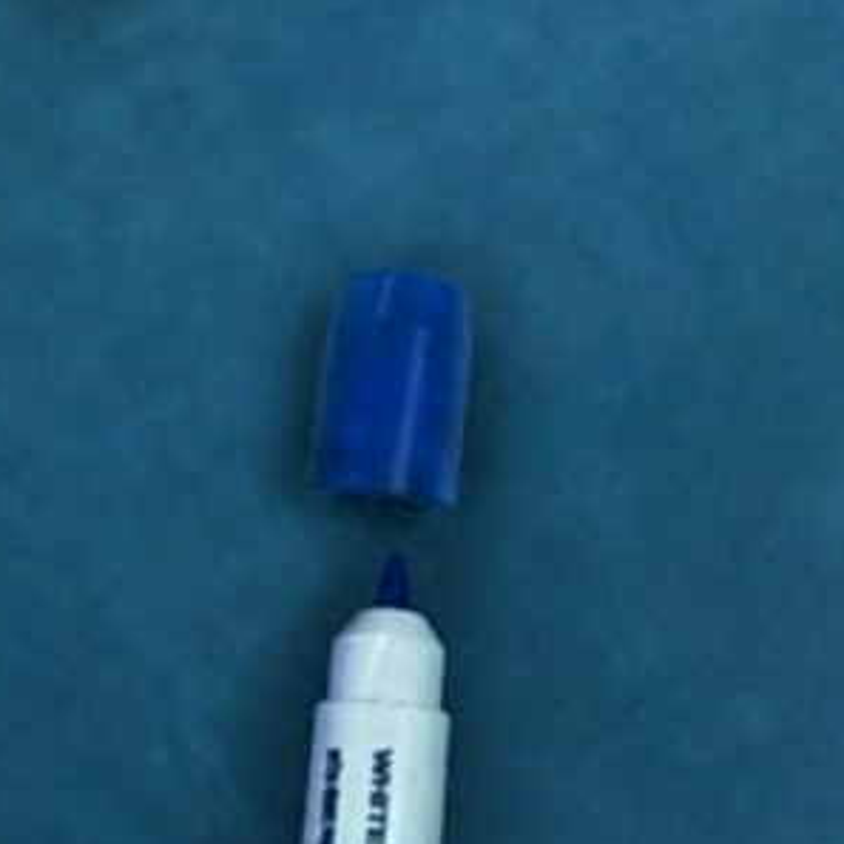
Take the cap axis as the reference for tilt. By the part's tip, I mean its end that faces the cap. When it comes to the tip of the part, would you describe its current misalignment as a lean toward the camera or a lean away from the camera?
Away
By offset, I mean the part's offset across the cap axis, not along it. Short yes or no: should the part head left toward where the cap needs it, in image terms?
Yes
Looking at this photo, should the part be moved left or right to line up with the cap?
It should be moved left.
